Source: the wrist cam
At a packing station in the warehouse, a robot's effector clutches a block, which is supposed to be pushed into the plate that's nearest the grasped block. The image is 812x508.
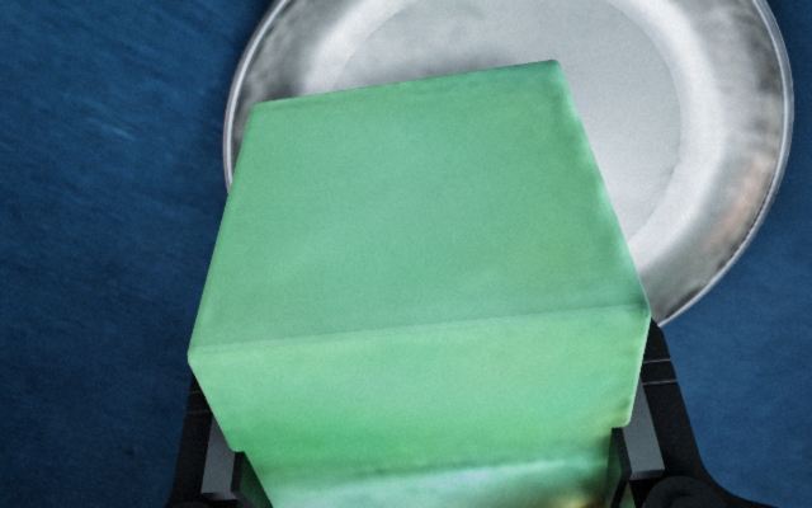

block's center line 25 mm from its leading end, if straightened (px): [417, 267]
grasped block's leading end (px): [416, 203]
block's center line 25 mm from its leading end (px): [417, 276]

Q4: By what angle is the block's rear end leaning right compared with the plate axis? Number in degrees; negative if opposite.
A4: -1
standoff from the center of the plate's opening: 6 mm
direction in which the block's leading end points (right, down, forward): [0.01, -0.68, 0.73]
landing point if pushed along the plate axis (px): [416, 190]

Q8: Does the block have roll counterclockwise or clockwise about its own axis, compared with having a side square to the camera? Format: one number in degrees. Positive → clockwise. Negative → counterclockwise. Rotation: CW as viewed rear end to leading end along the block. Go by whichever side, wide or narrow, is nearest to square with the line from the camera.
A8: -5
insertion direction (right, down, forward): [0.01, -0.60, 0.80]

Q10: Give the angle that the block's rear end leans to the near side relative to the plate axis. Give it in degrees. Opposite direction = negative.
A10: -6

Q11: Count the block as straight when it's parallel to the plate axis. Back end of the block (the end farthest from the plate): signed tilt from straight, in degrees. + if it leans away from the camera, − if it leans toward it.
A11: 6°
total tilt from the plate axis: 6°
